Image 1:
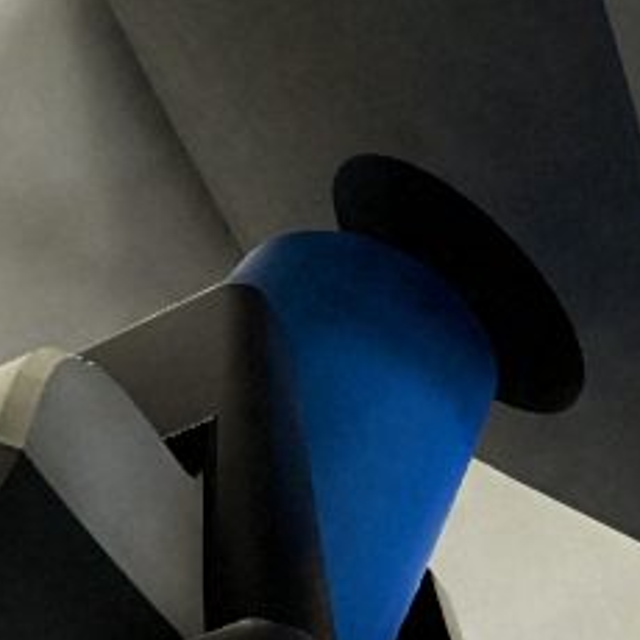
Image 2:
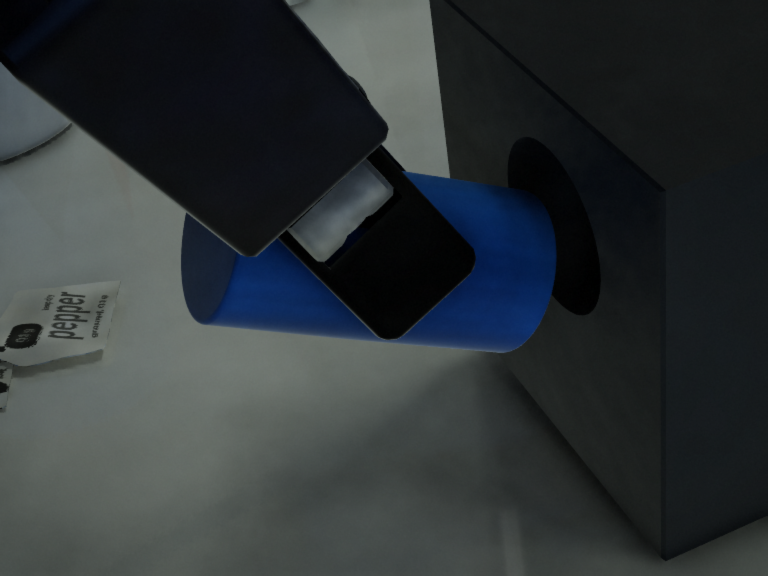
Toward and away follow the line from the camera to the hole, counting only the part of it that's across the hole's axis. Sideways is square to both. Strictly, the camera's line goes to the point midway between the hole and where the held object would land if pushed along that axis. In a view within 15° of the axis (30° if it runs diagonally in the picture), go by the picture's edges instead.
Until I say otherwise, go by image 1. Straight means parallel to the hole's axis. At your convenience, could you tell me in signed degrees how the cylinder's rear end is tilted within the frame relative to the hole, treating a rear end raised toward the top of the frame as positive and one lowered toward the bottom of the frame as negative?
-13.1°
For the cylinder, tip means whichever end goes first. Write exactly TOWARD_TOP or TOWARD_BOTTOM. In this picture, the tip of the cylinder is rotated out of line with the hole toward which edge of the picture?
TOWARD_TOP
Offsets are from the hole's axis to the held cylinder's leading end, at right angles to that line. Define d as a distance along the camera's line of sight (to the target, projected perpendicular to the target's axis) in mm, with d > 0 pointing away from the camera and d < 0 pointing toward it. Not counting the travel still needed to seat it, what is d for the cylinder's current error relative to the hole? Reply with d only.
5.3
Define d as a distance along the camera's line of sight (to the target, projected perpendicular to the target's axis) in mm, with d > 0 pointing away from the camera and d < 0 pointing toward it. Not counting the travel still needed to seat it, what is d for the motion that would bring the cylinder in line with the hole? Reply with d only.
-5.3
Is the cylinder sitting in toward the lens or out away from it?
out
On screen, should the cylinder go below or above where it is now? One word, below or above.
below
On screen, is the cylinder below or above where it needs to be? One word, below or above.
above
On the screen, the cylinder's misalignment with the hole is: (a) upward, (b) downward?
(a) upward
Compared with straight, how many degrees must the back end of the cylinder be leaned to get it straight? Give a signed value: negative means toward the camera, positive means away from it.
+25.2°
